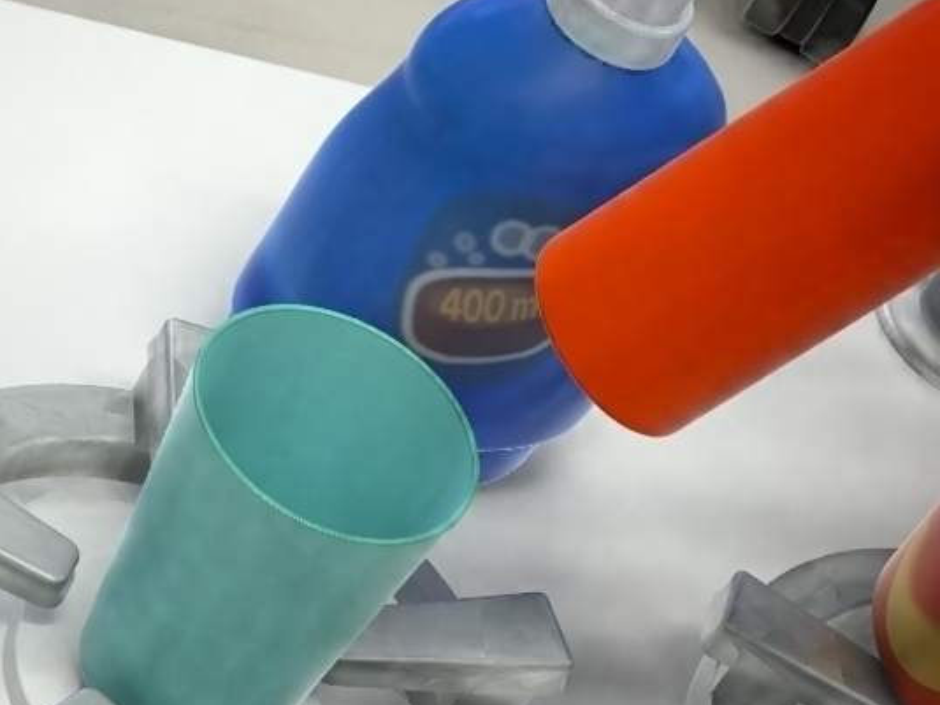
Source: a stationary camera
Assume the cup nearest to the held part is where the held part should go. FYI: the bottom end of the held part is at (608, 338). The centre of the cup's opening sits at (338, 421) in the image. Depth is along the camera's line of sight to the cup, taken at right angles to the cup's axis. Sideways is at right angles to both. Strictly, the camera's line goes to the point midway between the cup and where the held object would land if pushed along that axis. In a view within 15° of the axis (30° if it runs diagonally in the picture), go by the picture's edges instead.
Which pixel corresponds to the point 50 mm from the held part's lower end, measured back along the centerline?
(866, 175)

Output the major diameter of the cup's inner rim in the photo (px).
297 px

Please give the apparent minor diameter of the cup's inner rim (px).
195 px

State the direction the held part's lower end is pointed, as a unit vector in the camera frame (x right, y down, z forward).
[-0.72, 0.47, 0.52]

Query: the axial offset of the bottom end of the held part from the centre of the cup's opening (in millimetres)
35.0 mm

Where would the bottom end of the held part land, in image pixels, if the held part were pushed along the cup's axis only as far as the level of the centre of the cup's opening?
(511, 483)

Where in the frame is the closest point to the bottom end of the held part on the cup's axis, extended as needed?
(429, 272)
